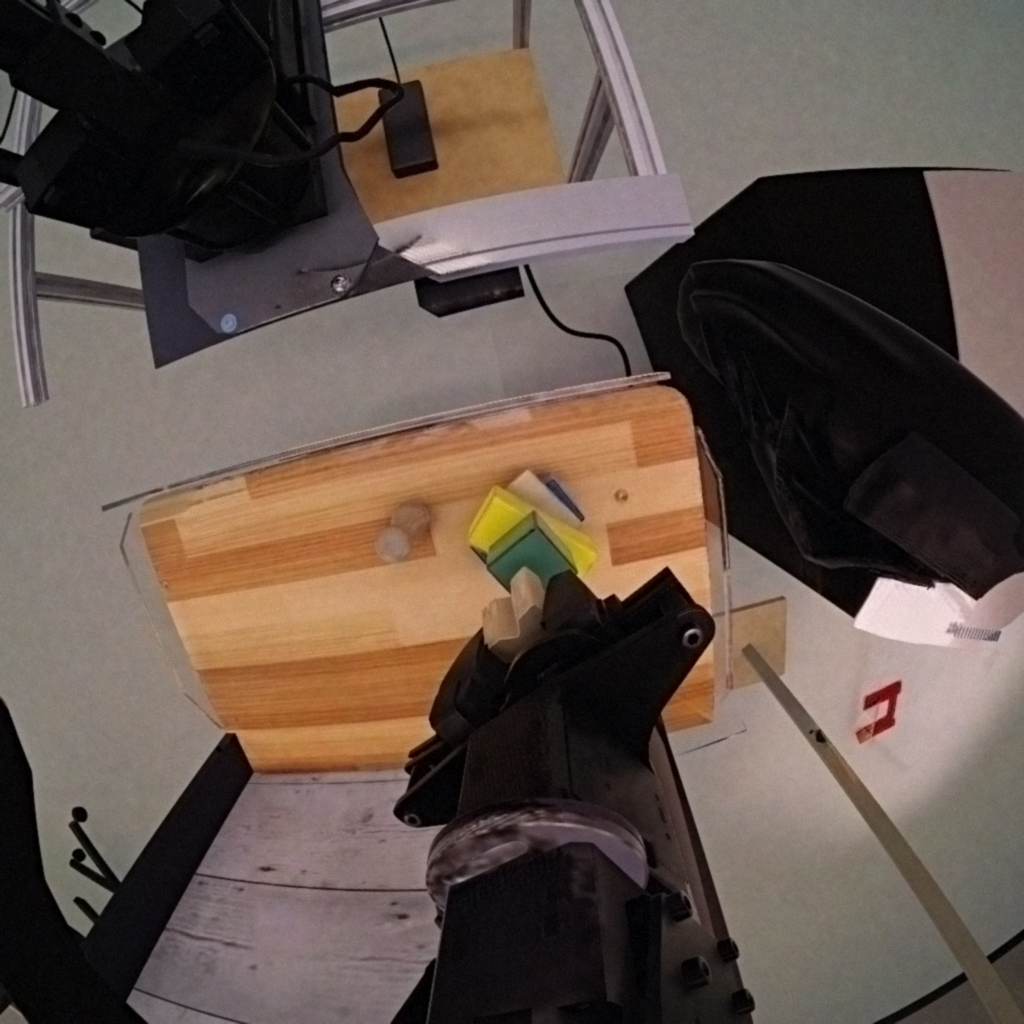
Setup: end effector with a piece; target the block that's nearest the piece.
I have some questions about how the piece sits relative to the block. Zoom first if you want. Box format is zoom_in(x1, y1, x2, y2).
zoom_in(410, 450, 640, 680)
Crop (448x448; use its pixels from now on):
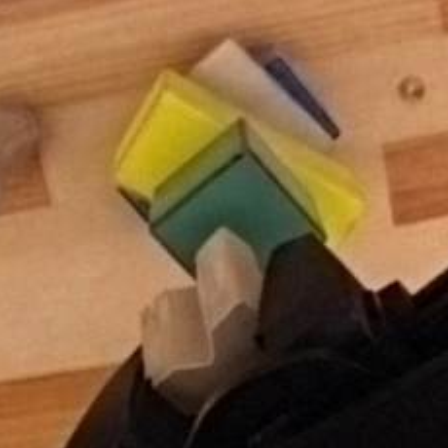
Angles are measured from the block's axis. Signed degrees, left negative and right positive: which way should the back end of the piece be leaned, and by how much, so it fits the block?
-5°
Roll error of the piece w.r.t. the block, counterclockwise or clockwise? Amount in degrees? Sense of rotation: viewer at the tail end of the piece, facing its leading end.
counterclockwise, 9 degrees
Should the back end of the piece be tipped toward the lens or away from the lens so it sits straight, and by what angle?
Toward the lens, 9°
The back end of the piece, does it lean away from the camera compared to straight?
Yes
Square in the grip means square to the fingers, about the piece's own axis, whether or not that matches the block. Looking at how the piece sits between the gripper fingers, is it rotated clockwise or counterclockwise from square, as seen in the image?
Counterclockwise
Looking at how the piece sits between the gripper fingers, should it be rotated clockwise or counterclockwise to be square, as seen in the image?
Clockwise
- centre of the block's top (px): (238, 236)
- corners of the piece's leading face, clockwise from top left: (222, 224), (319, 293), (233, 378), (135, 315)
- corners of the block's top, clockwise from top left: (145, 230), (247, 146), (330, 240), (229, 320)
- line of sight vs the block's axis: 21 degrees
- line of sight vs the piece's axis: 34 degrees
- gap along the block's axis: 36.7 mm
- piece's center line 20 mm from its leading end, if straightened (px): (231, 353)
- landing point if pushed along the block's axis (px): (223, 236)
